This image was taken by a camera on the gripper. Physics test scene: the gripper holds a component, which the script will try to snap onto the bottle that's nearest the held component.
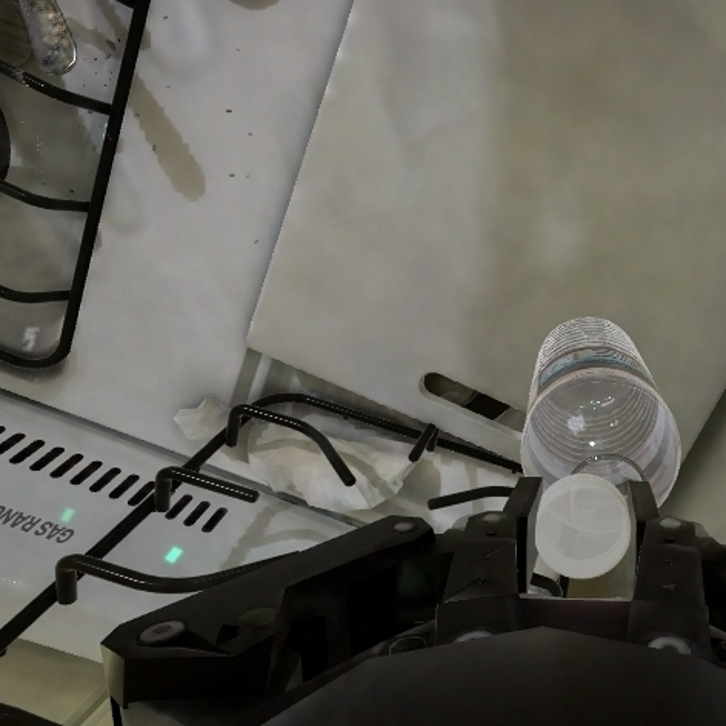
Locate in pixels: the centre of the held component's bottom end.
(582, 520)

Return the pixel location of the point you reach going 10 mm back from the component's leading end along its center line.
(582, 530)

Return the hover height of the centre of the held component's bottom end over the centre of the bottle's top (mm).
16.7

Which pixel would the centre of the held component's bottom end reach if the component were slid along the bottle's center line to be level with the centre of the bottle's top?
(580, 495)

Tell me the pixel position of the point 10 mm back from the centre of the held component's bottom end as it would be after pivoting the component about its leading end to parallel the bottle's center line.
(583, 537)

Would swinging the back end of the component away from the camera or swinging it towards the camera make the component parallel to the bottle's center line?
Away

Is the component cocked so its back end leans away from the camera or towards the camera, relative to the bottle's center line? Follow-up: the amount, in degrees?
12° towards
